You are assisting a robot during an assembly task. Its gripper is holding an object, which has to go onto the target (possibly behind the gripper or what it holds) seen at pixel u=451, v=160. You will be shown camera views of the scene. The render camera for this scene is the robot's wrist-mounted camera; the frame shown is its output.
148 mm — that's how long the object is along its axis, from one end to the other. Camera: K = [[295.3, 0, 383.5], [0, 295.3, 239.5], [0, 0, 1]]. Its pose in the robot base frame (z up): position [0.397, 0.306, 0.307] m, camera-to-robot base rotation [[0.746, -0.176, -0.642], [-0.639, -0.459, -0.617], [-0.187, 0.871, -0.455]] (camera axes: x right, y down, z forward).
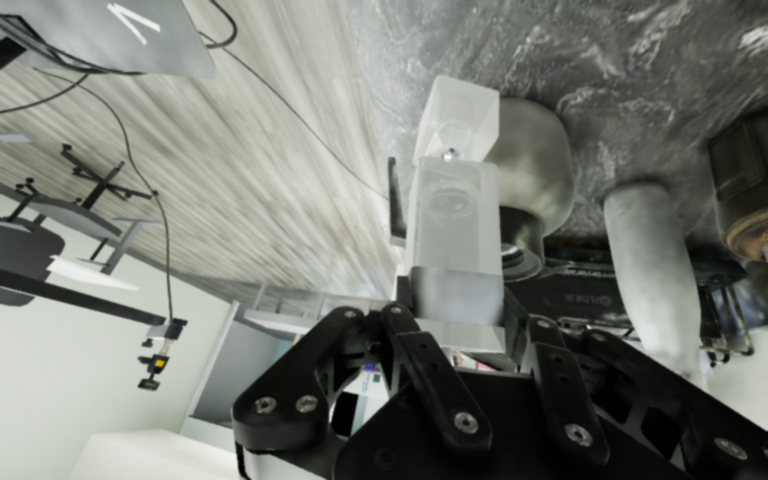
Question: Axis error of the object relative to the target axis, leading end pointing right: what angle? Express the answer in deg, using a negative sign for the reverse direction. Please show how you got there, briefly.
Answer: Leading end at (448, 180)
50 mm back along its center line: (447, 251)
If it were straight, that would be at (441, 246)
The difference has a component of 6.6 px right
At about 1.72 px/mm, that's 6.6 / 1.72 = 3.8 mm
Its rear end leans asin(3.8 / 50) = 4° that way, so its leading end points left
Answer: -4

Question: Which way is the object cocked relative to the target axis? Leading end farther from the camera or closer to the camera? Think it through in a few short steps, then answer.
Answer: If it were straight, the object would be seen about 50° from end-on
It's seen about 57° from end-on
Its rear end leans 57 - 50 = 7° farther from the camera, so its leading end points closer to the camera
Answer: closer

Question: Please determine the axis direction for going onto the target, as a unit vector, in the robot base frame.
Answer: [0.00, 0.00, -1.00]

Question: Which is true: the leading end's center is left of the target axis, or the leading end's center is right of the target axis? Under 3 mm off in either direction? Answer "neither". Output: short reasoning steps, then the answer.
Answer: Leading end at (448, 180), target at (451, 160)
Gap along the axis ≈ 18.2 mm
Pushed straight on, it lands at (451, 159)
Its miss has a component of 0.2 px right
Scale that way ≈ 1.48 px/mm
Offset = 0.2 / 1.48 = 0.1 mm
Answer: neither

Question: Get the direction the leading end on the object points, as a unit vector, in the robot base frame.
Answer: [0.01, 0.15, -0.99]

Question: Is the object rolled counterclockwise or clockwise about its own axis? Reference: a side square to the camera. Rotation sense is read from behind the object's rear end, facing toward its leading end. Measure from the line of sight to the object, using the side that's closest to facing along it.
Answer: clockwise
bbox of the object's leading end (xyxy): [409, 154, 498, 201]
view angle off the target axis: 46 degrees
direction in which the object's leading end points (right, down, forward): [0.09, -0.93, 0.36]
